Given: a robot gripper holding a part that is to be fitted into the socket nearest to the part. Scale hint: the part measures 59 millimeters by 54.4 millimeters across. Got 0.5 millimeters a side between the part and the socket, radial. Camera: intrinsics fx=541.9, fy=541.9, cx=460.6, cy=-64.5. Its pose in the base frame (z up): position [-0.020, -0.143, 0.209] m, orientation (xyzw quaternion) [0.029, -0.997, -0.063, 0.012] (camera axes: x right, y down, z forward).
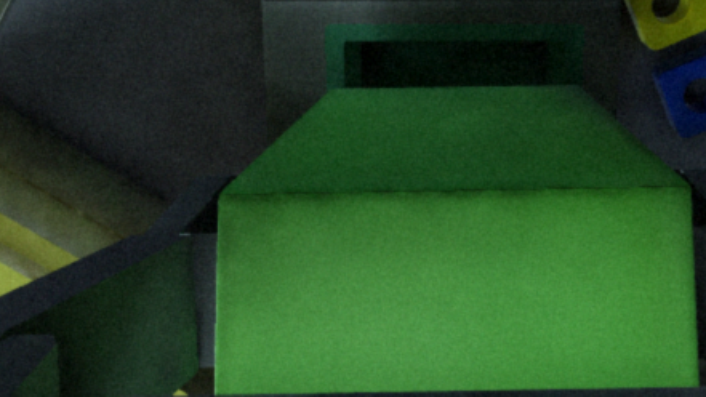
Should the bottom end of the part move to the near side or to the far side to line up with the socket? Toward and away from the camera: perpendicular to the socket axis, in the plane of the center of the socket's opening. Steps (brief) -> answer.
Leading end at (456, 205), socket at (454, 137)
Gap along the axis ≈ 24.4 mm
Pushed straight in, it lands at (455, 150)
Its miss has a component of 12.9 px to the far side
Scale that way ≈ 3.41 px/mm
Offset = 12.9 / 3.41 = 3.8 mm
Answer: Near side
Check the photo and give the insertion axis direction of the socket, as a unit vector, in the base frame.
[0.00, 0.00, -1.00]
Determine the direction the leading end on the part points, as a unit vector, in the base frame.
[-0.02, 0.20, -0.98]
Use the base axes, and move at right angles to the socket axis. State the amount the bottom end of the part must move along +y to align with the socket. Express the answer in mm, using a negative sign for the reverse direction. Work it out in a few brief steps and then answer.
Move right ≈ 0.0 mm, along [-1.00, -0.08, 0.00]
Move to the far side ≈ -3.8 mm, along [-0.08, 1.00, 0.00]
y: 0.0 × -0.08 + -3.8 × 1.0 = -3.8 mm
Answer: -3.8
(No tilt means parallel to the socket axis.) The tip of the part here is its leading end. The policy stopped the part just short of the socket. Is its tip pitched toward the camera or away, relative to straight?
Its tip is pitched away from the camera.
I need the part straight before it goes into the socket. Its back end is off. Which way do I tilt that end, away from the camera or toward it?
Away from the camera.
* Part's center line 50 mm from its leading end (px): (458, 356)
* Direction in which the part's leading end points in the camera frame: [-0.01, 0.07, 1.00]
